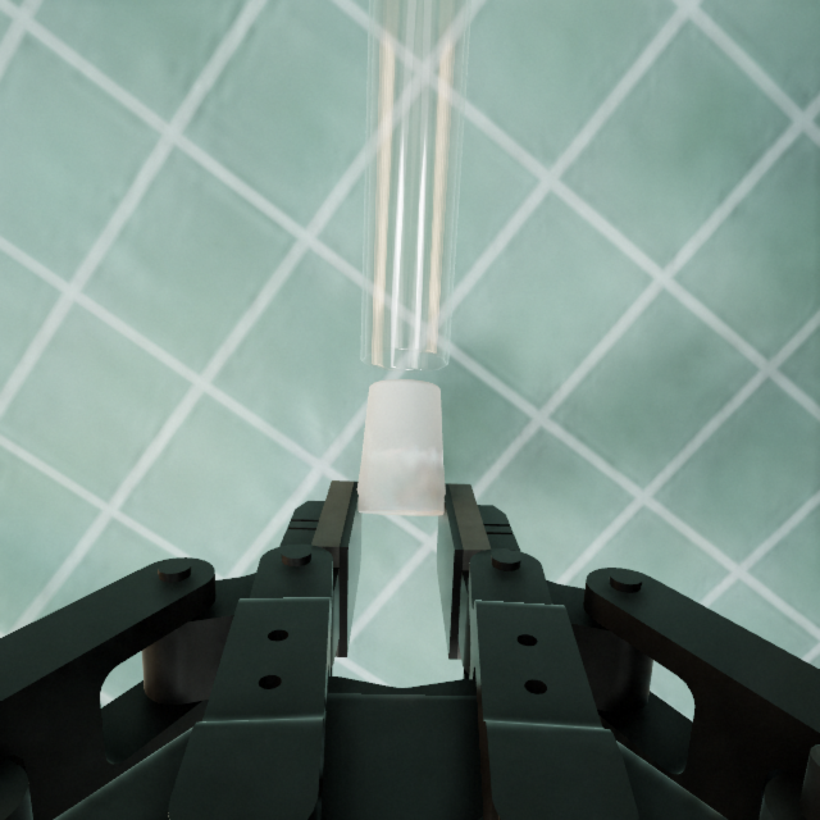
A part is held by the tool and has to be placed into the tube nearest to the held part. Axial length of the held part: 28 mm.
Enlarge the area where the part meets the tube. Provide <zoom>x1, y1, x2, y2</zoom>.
<zoom>310, 340, 550, 580</zoom>
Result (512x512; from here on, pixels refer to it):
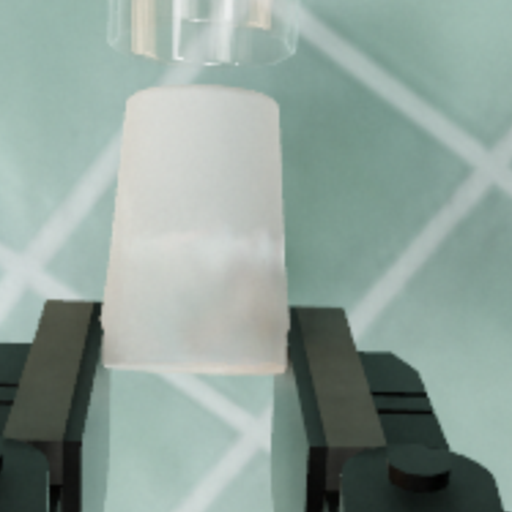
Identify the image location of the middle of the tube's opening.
(202, 45)
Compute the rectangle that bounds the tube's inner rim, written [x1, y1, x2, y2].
[116, 25, 288, 67]
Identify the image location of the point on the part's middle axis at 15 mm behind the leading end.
(198, 242)
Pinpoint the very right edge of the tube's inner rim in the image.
(288, 48)
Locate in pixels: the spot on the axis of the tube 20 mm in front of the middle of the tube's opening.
(194, 221)
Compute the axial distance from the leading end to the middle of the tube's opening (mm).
5.2
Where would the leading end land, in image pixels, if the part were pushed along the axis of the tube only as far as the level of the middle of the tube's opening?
(205, 52)
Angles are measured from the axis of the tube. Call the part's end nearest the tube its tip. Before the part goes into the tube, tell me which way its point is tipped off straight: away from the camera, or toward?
Away
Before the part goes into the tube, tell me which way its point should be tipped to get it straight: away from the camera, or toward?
Toward
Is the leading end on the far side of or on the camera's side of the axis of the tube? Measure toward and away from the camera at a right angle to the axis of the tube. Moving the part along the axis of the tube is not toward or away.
Camera's side
